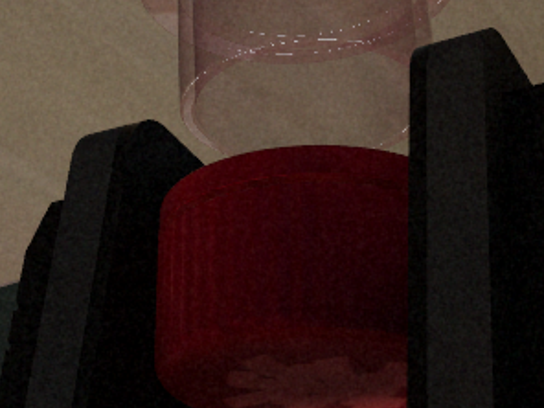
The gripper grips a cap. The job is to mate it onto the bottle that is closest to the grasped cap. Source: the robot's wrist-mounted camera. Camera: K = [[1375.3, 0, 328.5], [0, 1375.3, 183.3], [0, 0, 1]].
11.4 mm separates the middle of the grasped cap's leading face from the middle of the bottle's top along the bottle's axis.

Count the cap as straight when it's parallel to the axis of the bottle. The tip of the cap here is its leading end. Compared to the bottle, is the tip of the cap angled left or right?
Right.
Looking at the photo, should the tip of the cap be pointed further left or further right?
It should be pointed further left.
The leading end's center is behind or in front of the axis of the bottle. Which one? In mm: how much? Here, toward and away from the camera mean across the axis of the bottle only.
0 mm
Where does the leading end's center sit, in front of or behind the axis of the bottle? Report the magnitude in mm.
0 mm
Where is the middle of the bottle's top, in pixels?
(310, 108)
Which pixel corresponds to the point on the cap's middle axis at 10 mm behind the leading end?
(320, 319)
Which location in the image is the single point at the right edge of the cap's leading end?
(480, 215)
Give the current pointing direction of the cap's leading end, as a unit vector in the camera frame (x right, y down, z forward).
[0.00, -0.90, 0.44]
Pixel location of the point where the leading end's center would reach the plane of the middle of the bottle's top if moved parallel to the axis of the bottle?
(312, 109)
